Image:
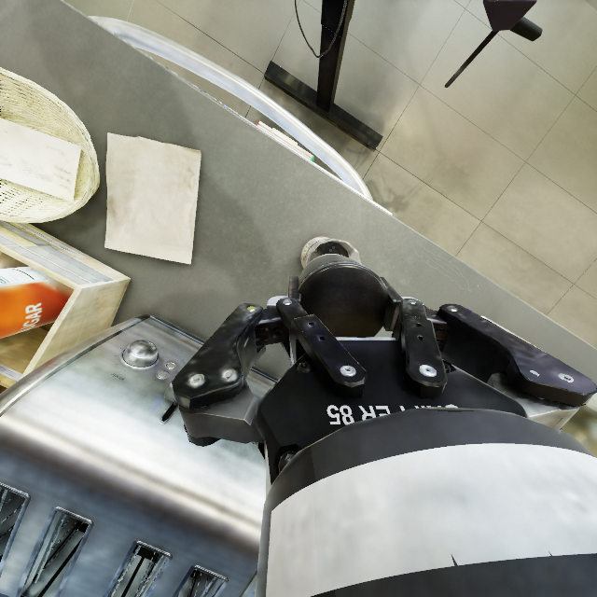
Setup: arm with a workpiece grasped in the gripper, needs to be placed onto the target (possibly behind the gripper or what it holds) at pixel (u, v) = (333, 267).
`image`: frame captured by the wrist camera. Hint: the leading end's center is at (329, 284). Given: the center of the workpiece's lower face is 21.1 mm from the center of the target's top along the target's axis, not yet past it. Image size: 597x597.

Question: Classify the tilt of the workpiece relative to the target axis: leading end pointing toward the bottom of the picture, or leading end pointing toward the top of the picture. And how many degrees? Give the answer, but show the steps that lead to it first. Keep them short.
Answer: Leading end at (329, 284)
50 mm back along its center line: (340, 310)
If it were straight, that would be at (338, 298)
The difference has a component of 12.3 px toward the bottom of the picture
At about 1.58 px/mm, that's 12.3 / 1.58 = 7.8 mm
Its rear end leans asin(7.8 / 50) = 9° that way, so its leading end points toward the top of the picture
=> up, 9°
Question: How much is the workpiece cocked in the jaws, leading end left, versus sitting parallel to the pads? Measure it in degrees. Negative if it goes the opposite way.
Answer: -1
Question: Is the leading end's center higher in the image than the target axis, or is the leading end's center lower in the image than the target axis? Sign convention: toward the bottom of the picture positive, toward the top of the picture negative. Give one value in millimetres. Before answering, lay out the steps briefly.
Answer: Leading end at (329, 284), target at (333, 267)
Gap along the axis ≈ 21.1 mm
Pushed straight on, it lands at (327, 280)
Its miss has a component of 13.3 px toward the bottom of the picture
Scale that way ≈ 1.11 px/mm
Offset = 13.3 / 1.11 = 12.0 mm
=> 12.0
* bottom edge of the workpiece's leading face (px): (328, 312)
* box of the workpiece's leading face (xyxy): [299, 253, 360, 312]
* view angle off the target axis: 9°
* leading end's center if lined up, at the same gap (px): (337, 269)
